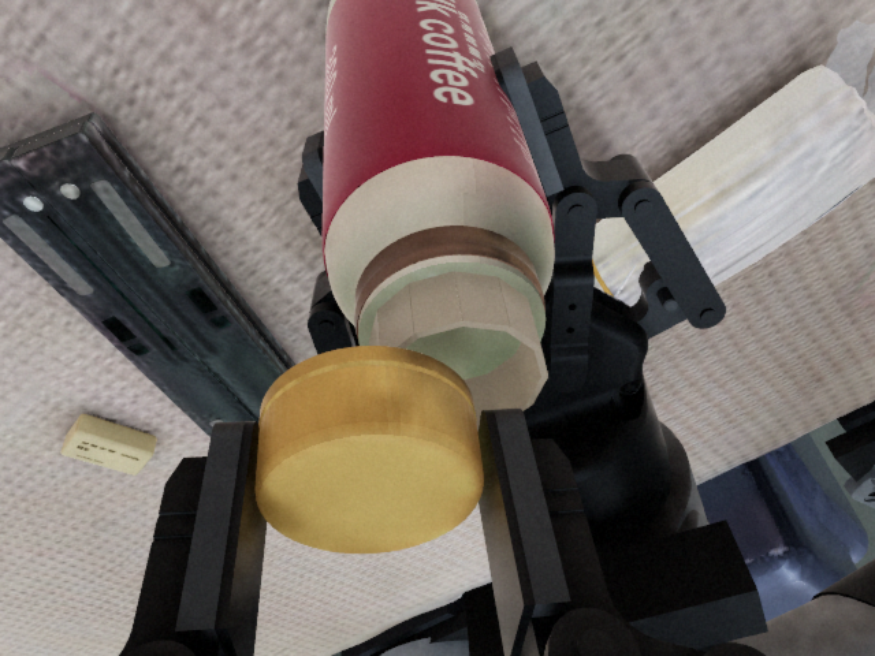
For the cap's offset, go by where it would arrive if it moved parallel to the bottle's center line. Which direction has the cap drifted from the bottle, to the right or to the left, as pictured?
It has drifted to the left.

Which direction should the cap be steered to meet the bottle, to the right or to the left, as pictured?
It should be steered to the right.

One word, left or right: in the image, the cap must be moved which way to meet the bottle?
right

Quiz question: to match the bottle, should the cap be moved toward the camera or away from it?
Toward it
